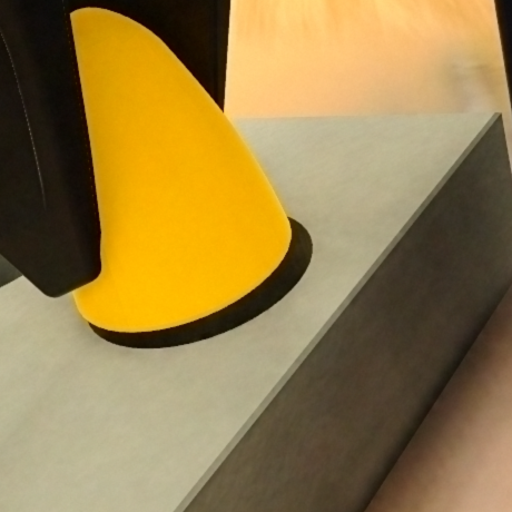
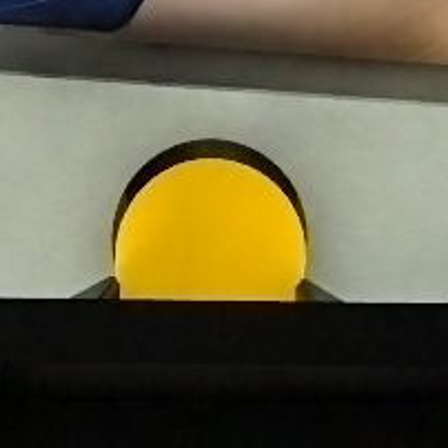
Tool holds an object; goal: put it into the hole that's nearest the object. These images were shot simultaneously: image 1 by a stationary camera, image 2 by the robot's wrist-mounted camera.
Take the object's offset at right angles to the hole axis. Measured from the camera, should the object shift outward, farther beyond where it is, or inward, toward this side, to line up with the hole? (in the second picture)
Inward

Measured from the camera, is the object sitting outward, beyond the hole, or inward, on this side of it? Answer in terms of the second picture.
Outward

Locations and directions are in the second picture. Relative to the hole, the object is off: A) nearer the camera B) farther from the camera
B
